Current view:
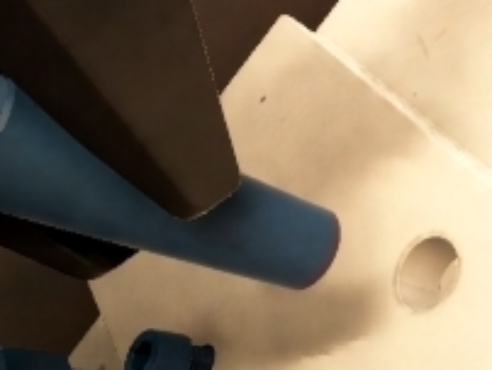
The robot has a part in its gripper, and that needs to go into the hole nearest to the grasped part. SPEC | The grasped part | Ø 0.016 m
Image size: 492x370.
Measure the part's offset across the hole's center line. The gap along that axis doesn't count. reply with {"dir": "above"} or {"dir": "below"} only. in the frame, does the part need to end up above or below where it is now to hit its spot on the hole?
{"dir": "above"}
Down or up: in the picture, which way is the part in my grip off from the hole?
down
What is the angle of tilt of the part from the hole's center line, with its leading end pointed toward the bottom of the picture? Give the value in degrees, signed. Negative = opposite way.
0.7
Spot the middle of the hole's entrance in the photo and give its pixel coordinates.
[427, 272]
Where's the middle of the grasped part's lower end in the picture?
[309, 248]
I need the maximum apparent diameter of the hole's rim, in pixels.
76 px
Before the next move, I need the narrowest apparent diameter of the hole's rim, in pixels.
55 px
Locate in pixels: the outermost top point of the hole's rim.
[441, 237]
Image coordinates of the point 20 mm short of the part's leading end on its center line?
[204, 212]
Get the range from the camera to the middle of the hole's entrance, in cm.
14.8 cm
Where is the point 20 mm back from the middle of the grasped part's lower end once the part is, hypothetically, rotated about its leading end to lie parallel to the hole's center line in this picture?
[203, 213]
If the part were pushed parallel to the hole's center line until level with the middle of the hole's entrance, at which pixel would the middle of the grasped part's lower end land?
[417, 284]
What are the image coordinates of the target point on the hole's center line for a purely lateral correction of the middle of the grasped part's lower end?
[321, 235]
